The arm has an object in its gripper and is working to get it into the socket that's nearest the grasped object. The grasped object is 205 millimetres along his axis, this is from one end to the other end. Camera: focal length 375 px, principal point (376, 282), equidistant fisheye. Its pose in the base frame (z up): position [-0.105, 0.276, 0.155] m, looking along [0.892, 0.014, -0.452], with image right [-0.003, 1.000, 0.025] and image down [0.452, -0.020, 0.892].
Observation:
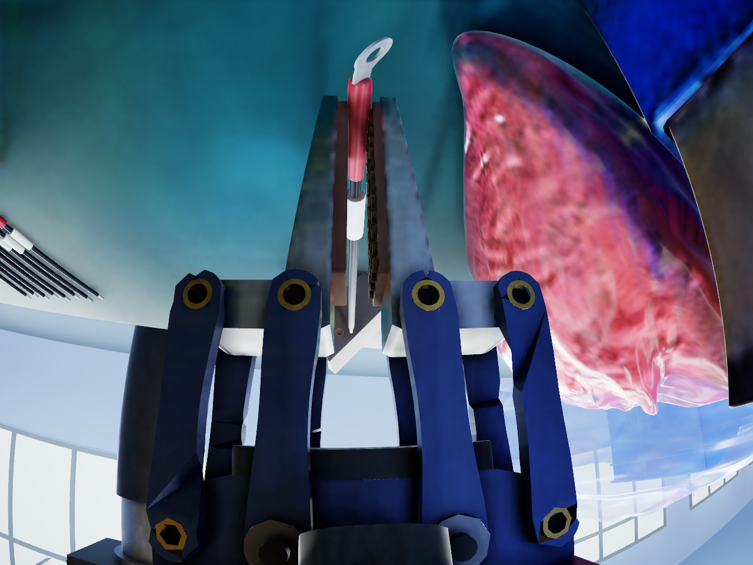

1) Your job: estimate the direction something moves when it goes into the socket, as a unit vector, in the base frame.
[1.00, 0.00, 0.00]
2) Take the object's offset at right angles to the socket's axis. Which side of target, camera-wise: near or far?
Near.
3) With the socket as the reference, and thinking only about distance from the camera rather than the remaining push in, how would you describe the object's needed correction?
Further from the camera
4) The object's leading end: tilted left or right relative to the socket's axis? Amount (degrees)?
left, 3.7°
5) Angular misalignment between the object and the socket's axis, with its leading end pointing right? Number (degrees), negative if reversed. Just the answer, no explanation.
-3.7
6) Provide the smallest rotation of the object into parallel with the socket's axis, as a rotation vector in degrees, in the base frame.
[0, 0, 4]
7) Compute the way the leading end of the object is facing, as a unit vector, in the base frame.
[1.00, -0.07, 0.00]
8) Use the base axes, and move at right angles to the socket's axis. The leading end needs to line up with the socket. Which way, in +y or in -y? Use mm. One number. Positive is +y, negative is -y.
-8.3
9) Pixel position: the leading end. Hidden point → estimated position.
(351, 331)
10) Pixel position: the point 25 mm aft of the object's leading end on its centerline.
(351, 318)
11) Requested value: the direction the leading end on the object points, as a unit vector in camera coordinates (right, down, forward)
[-0.07, 0.45, 0.89]
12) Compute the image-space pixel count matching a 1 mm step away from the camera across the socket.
1.3
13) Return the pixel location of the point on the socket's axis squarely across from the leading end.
(339, 331)
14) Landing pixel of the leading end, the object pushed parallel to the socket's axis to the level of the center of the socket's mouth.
(351, 332)
